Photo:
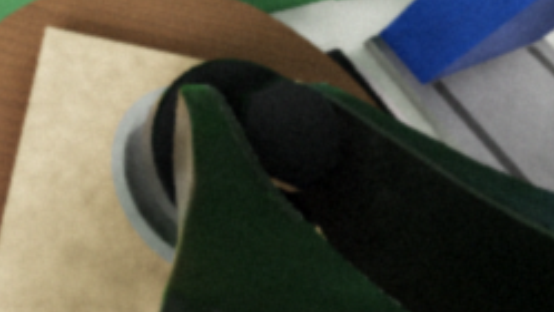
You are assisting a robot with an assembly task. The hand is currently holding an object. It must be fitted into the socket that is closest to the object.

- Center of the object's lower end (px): (222, 154)
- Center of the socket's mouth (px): (205, 171)
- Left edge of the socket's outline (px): (123, 167)
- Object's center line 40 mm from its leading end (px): (286, 132)
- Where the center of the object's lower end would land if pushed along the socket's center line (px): (213, 164)
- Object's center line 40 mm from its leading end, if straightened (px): (292, 79)
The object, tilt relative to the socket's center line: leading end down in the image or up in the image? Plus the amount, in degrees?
Up, 15 degrees
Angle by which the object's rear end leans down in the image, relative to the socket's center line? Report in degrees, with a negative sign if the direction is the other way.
15
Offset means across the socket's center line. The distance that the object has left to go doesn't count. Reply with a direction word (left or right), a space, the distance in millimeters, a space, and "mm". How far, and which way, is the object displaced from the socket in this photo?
right 2.7 mm
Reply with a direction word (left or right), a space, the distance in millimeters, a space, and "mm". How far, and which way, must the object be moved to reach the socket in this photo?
left 2.7 mm
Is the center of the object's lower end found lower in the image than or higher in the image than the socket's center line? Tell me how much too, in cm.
Higher, 0.20 cm
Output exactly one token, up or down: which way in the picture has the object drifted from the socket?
up
